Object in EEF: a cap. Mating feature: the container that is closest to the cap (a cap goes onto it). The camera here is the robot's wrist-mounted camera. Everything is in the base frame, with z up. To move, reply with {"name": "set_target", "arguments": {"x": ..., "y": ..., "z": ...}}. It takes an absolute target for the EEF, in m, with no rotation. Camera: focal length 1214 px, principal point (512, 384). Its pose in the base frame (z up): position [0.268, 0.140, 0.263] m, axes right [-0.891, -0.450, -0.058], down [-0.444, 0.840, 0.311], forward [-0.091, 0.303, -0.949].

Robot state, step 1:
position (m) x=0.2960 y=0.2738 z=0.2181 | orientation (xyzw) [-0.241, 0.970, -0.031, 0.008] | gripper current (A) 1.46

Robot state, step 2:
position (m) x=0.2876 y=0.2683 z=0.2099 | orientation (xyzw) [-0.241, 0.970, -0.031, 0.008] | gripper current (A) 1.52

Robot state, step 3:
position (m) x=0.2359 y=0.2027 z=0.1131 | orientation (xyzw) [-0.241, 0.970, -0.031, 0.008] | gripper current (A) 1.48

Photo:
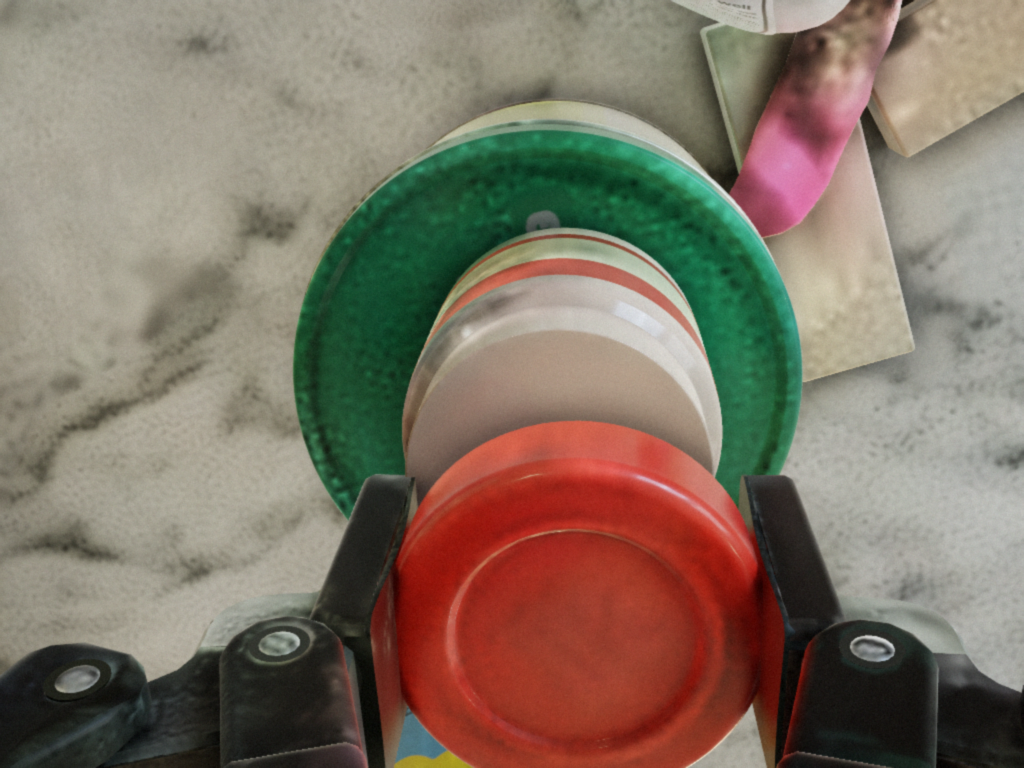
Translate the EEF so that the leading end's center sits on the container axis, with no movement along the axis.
{"name": "set_target", "arguments": {"x": 0.2429, "y": 0.1948, "z": 0.1131}}
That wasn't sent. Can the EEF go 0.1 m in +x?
{"name": "set_target", "arguments": {"x": 0.3359, "y": 0.2027, "z": 0.1131}}
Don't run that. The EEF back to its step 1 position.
{"name": "set_target", "arguments": {"x": 0.2960, "y": 0.2738, "z": 0.2181}}
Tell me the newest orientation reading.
[-0.241, 0.970, -0.031, 0.008]
